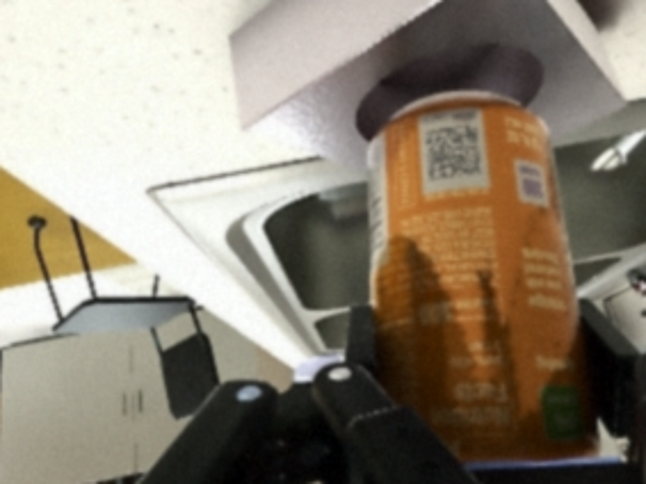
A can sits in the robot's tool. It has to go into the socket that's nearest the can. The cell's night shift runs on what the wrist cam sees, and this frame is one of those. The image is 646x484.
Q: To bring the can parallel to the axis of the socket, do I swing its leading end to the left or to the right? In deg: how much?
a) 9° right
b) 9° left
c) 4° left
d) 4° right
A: b

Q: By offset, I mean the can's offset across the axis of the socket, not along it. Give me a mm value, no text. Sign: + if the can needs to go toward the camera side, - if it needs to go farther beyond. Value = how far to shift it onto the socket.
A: 4.5

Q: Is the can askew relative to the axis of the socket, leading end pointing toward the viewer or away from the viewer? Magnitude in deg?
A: away, 4°

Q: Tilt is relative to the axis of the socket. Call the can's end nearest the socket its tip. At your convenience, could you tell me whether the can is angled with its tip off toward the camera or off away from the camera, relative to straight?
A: Away

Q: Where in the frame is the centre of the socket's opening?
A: (449, 105)

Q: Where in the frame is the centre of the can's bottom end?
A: (455, 129)

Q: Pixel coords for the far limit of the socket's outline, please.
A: (460, 143)

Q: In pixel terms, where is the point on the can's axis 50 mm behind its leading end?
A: (469, 281)

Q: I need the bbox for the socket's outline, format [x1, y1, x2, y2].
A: [355, 43, 543, 151]

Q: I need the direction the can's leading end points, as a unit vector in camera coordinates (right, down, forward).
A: [-0.03, -0.93, 0.37]

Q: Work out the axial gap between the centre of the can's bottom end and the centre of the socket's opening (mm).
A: 6.8 mm

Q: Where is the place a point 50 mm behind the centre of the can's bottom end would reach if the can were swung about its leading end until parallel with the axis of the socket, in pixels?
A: (498, 278)

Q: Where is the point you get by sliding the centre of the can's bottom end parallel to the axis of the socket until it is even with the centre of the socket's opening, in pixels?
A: (450, 111)
